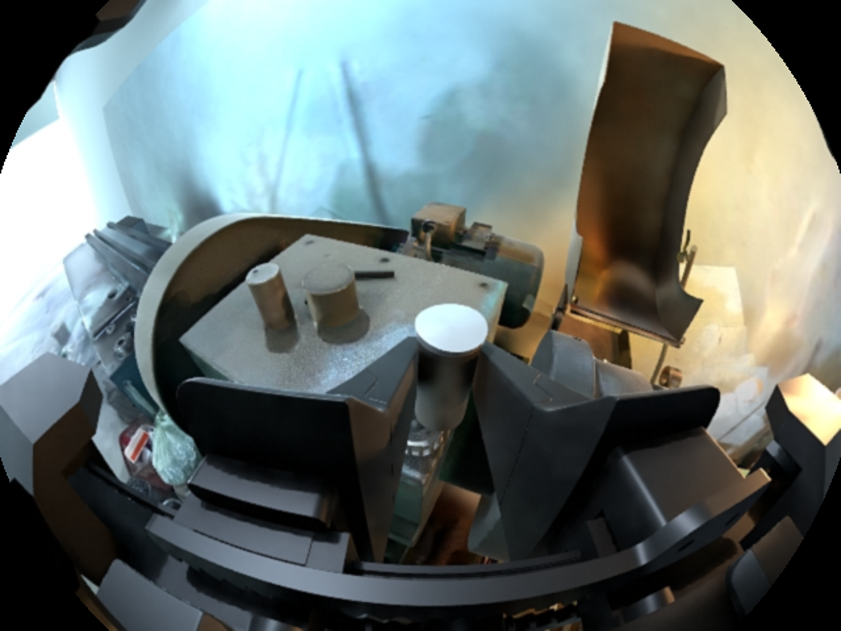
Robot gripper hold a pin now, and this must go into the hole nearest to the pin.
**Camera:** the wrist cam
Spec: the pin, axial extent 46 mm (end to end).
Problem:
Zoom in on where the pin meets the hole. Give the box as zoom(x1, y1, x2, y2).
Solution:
zoom(370, 280, 590, 500)
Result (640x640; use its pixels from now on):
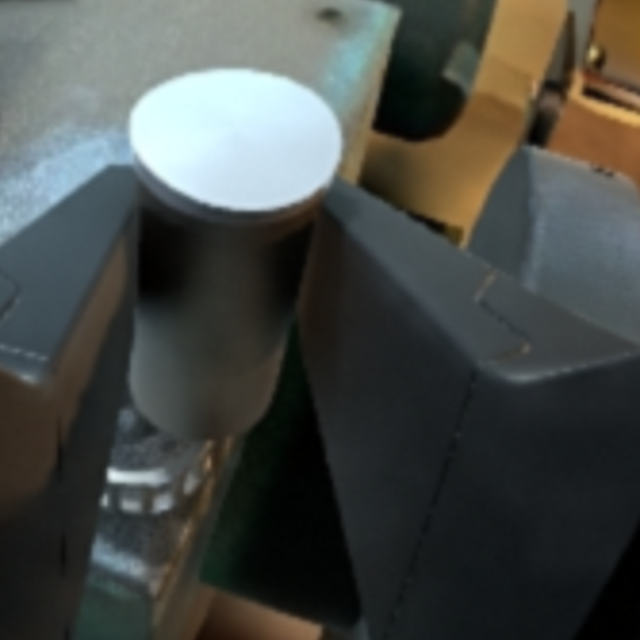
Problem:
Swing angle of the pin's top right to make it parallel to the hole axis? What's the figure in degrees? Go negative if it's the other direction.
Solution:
-1
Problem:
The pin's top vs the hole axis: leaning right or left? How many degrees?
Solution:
1 degree right
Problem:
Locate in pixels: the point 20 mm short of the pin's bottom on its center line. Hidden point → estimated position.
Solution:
(214,291)
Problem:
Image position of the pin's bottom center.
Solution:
(201,382)
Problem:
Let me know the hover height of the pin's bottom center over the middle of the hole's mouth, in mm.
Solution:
12
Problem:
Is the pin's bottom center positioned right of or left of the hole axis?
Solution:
Right
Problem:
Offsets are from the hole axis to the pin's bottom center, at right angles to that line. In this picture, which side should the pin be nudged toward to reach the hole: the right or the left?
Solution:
It should be nudged toward the left.
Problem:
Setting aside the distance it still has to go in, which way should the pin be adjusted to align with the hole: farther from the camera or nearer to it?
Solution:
Farther
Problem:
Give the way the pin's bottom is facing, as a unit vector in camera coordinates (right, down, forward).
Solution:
[-0.03, 0.78, 0.63]
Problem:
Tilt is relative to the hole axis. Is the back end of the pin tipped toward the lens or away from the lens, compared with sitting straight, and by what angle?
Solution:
Away from the lens, 4°
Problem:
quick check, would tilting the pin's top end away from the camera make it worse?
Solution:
yes
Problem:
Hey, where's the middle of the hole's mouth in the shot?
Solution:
(134,411)
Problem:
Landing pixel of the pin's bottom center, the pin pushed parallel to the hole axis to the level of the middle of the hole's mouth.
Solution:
(197,421)
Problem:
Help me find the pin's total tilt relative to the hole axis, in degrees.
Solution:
4
